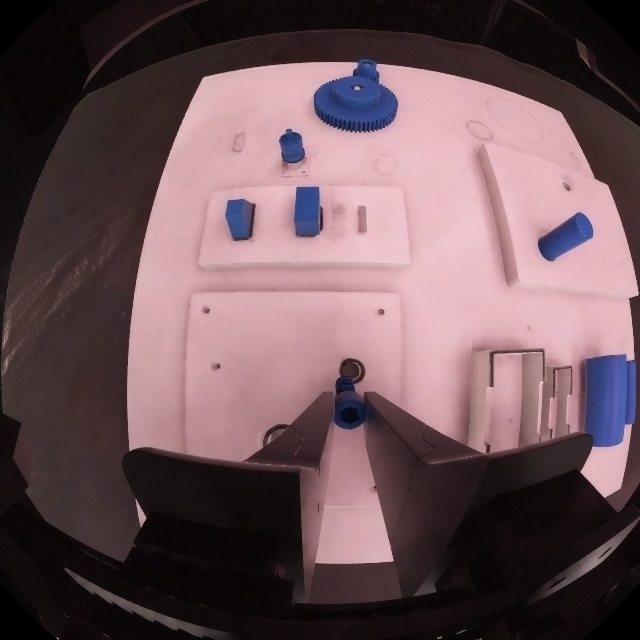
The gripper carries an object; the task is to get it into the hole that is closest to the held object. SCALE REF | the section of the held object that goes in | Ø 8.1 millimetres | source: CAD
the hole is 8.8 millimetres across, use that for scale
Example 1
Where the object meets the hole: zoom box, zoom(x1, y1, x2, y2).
zoom(290, 340, 390, 440)
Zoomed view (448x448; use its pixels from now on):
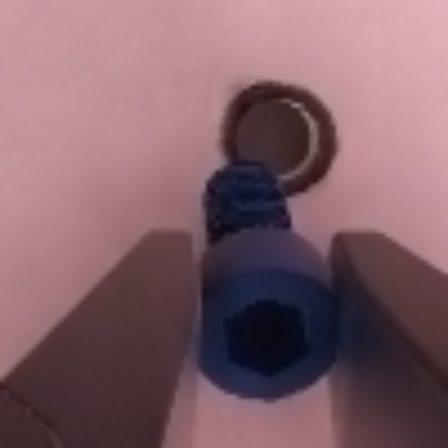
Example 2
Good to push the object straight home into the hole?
No. Swing the object's tail end 21° up in the image, pivoting on its leading end. Shift the object 4.0 mm right and 5.3 mm up in the image. Then guide it straight in.
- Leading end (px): (243, 195)
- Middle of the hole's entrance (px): (277, 139)
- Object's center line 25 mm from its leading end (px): (264, 319)
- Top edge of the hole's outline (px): (277, 98)
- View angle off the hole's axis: 4°
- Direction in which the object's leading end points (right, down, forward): [0.01, -0.20, 0.98]
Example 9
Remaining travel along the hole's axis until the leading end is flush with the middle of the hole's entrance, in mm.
Hard to tell from nearly end-on: about 0 to 13 mm. A look from the side would help.
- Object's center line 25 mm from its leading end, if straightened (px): (257, 214)
